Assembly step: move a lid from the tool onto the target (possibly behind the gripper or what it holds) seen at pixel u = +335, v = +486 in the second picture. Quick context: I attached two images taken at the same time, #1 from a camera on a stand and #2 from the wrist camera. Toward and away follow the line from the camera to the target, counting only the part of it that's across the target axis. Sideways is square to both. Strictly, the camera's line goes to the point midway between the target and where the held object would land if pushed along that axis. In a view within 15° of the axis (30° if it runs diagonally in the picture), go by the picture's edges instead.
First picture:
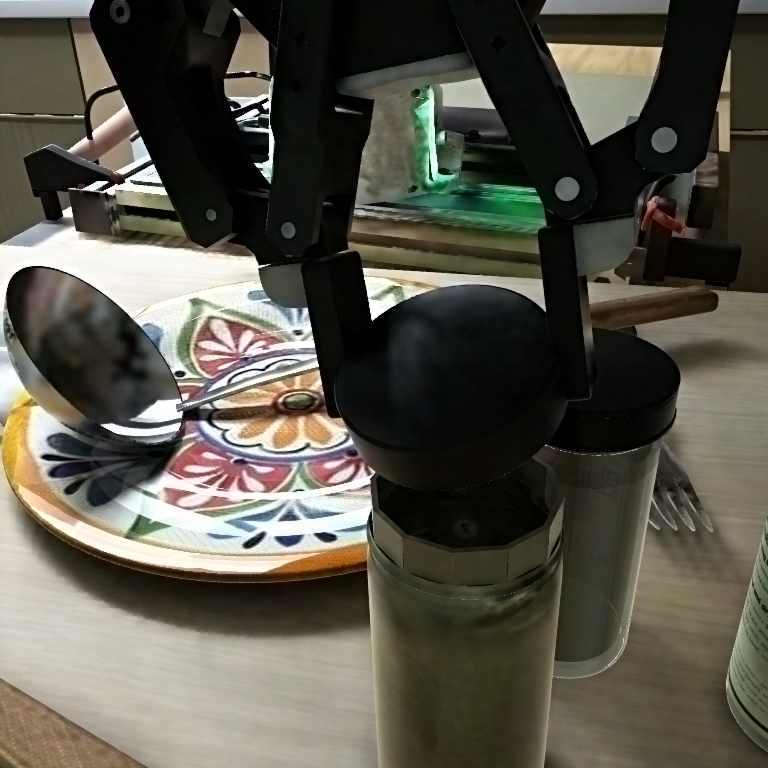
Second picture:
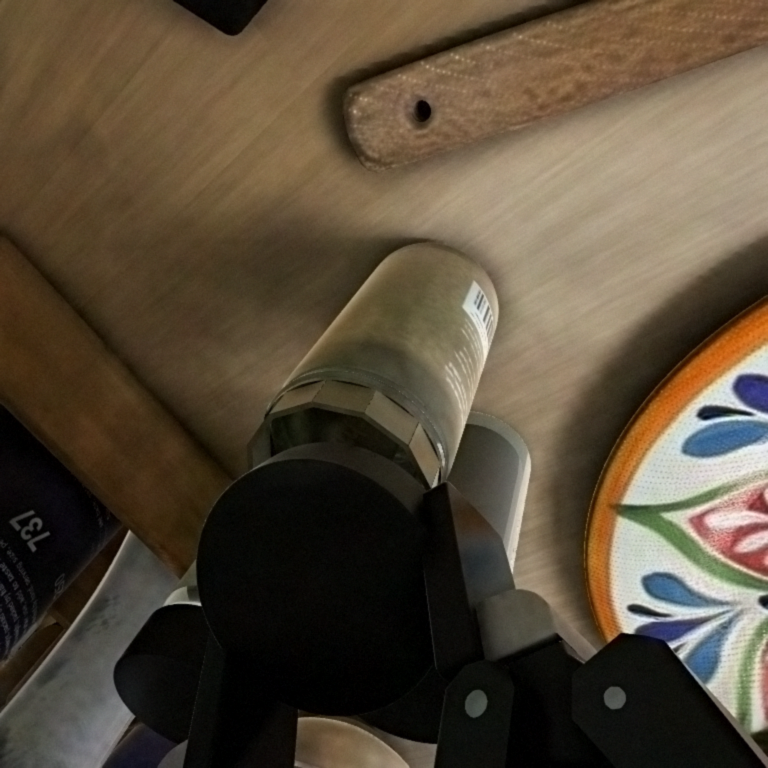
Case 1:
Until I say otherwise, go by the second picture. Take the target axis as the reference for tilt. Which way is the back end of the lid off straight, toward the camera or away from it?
Toward the camera, by 19°.
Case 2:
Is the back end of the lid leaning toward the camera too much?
Yes
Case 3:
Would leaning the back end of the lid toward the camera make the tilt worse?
Yes
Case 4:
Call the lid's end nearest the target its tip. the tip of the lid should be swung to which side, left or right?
left
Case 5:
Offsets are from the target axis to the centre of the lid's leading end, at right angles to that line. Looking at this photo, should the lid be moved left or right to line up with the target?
It should be moved left.
